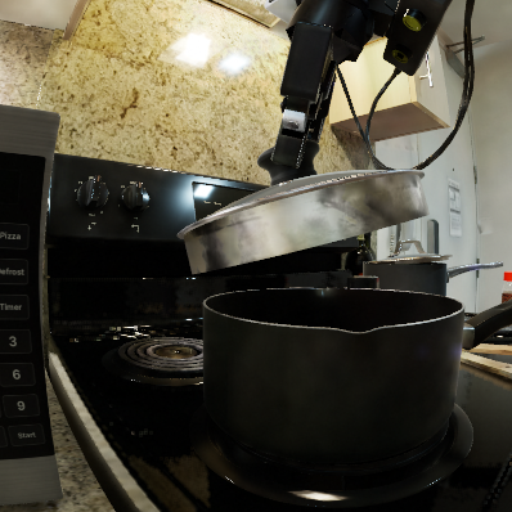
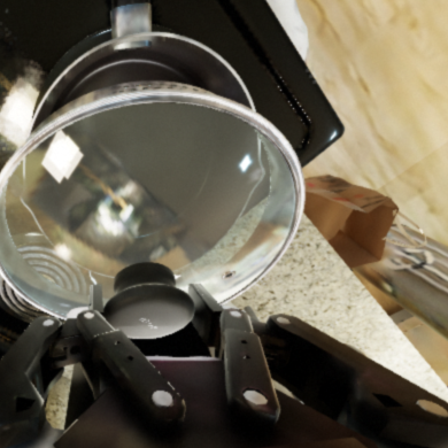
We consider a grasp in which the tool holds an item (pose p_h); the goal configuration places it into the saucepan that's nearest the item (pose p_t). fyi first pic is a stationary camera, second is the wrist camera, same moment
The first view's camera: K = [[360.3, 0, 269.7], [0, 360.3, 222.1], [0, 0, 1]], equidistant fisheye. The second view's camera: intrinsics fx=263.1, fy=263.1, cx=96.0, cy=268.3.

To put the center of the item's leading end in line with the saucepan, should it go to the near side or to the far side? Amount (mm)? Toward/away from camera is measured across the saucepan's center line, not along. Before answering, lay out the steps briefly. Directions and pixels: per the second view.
The second view: leading end at (132, 229), saucepan at (137, 185)
The first view: leading end at (311, 245), saucepan at (334, 302)
Let g be the gap along the axis, d the offset away from the second view's camera, and s the offset to the right in the second view
s ≈ -12.6 mm
In the second view it looks 29.6 mm out along the axis: 0.32 g + 0.95 d + 0.08 s = 29.6
In the first view it looks 46.1 mm out along the axis: 0.99 g - 0.05 d - 0.13 s = 46.1
Solving: g = 45.8 mm, d = 16.8 mm
Answer: 16.8 mm to the near side
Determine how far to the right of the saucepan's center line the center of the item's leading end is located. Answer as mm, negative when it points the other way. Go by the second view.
-12.6
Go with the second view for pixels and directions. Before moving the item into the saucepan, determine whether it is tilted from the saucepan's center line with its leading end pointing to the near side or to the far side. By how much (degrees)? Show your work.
If it were straight, the item would be seen about 27° from end-on
It's seen about 41° from end-on
Its tail end leans 41 - 27 = 14° to the far side, so its leading end points to the near side
Answer: 14° to the near side
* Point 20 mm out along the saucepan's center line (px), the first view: (335, 277)
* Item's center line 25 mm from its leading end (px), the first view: (304, 215)
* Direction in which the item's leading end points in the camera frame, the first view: [0.24, 0.97, -0.07]
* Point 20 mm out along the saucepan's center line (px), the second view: (140, 193)
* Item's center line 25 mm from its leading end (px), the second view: (136, 251)
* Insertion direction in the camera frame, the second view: [0.03, -0.57, 0.82]
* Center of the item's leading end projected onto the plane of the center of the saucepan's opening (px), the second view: (128, 207)
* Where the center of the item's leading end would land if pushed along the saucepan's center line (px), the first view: (310, 301)
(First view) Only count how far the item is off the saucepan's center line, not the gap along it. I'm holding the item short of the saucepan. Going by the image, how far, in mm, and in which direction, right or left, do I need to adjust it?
20.0 mm, right
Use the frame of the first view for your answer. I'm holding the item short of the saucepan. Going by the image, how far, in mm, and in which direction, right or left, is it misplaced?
20.0 mm, left
